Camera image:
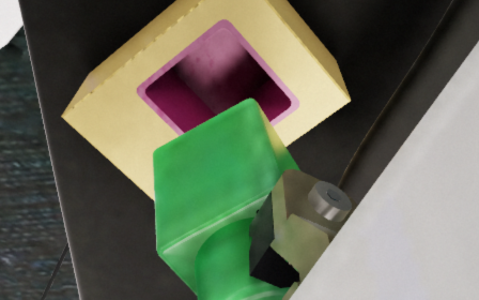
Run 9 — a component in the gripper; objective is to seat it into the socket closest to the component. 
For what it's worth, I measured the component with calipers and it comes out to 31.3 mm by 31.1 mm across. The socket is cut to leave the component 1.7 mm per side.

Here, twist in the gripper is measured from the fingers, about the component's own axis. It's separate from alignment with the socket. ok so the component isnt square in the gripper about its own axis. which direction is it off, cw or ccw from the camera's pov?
cw
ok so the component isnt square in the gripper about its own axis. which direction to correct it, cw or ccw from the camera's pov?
ccw
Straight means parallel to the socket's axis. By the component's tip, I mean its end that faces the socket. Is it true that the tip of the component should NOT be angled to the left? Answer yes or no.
yes
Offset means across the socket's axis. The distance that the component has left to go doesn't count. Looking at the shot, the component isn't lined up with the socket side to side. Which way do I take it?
Left
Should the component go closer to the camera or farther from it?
Closer
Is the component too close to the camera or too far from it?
Too far
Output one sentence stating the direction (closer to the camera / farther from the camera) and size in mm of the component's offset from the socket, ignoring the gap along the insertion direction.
The component is 4.3 mm farther from the camera.
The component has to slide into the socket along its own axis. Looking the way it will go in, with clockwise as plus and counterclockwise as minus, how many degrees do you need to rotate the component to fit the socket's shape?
-11°
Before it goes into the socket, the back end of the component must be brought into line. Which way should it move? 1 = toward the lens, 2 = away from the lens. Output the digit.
1
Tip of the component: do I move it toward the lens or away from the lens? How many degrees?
Away from the lens, 4°
